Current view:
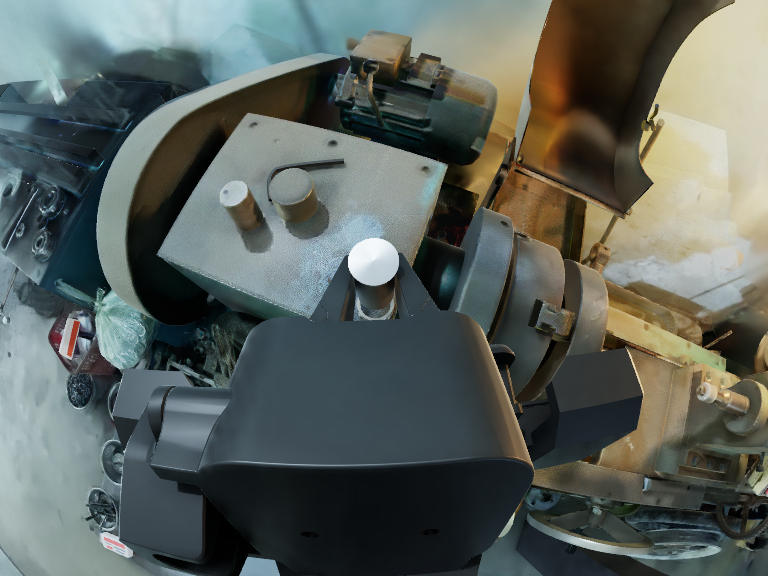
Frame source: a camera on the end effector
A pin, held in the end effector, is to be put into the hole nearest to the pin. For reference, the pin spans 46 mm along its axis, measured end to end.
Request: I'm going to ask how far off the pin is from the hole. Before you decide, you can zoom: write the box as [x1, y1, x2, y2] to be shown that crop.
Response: [320, 240, 430, 350]
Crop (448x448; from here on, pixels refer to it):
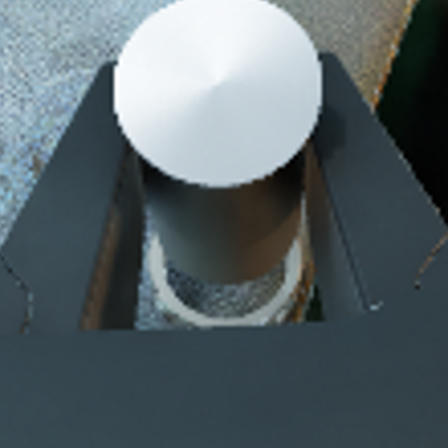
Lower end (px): (226, 213)
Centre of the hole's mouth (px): (225, 256)
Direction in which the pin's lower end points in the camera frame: [0.00, 0.30, 0.95]
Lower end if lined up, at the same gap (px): (225, 177)
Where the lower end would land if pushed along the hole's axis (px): (226, 287)

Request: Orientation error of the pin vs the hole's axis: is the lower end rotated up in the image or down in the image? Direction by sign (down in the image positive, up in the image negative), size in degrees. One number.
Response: 0

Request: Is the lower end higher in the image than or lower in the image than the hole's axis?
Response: Lower
